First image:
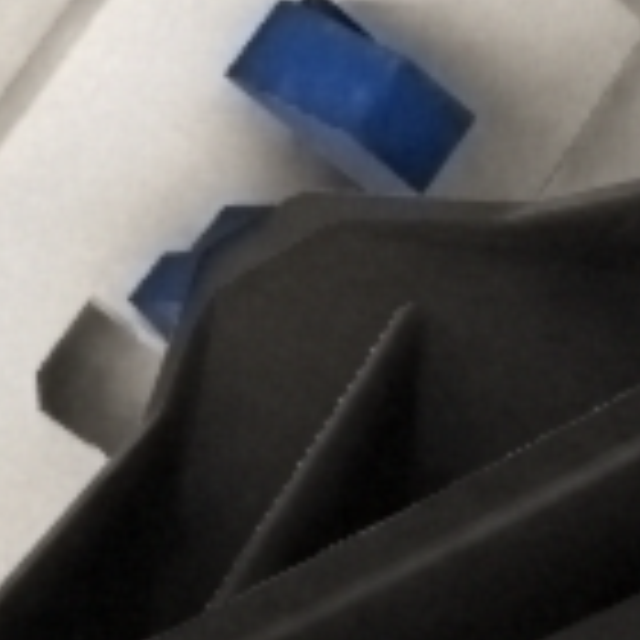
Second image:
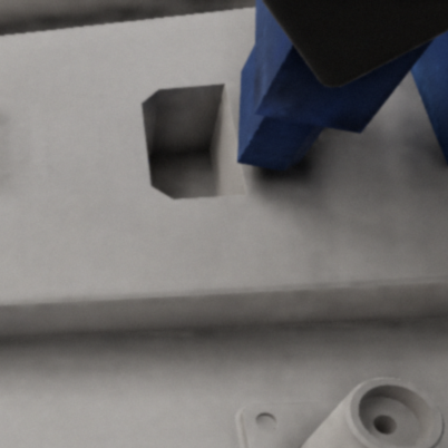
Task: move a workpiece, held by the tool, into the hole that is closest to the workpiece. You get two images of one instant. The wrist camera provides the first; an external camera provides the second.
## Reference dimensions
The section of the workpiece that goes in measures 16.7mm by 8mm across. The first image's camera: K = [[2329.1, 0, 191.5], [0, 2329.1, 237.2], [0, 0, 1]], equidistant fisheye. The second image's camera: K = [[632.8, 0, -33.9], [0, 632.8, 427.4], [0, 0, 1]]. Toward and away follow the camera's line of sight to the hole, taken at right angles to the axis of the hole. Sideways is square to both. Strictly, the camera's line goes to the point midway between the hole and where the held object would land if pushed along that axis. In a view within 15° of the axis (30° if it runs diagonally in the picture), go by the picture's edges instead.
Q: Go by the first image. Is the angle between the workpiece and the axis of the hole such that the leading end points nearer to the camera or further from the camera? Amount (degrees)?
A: Nearer, 3 deg

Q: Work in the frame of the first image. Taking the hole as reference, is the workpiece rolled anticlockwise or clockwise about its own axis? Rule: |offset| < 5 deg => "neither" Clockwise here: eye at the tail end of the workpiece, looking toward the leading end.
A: Clockwise

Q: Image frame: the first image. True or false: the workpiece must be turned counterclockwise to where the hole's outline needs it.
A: True

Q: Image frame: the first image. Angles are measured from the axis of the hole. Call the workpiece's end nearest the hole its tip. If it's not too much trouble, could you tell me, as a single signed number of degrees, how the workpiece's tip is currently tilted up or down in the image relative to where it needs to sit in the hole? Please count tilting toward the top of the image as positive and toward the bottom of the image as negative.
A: -11°

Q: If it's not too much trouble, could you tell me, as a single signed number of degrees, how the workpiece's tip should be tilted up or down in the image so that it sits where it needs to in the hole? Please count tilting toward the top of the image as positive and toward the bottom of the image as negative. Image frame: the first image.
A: +11°

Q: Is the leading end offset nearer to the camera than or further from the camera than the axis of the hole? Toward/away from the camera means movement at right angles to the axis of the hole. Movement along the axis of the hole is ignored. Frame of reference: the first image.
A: Further

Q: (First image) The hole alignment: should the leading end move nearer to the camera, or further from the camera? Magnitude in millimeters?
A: Nearer, 2.0 mm
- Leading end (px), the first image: (206, 327)
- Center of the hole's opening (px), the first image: (136, 401)
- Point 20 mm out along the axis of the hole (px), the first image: (232, 454)
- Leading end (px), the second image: (269, 121)
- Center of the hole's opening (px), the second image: (190, 139)
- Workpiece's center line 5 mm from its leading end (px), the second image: (289, 87)
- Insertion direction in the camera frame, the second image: [0.14, 0.39, 0.91]
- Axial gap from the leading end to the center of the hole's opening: 2.3 mm
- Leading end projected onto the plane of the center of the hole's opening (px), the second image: (264, 135)
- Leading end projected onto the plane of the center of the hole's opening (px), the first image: (195, 322)
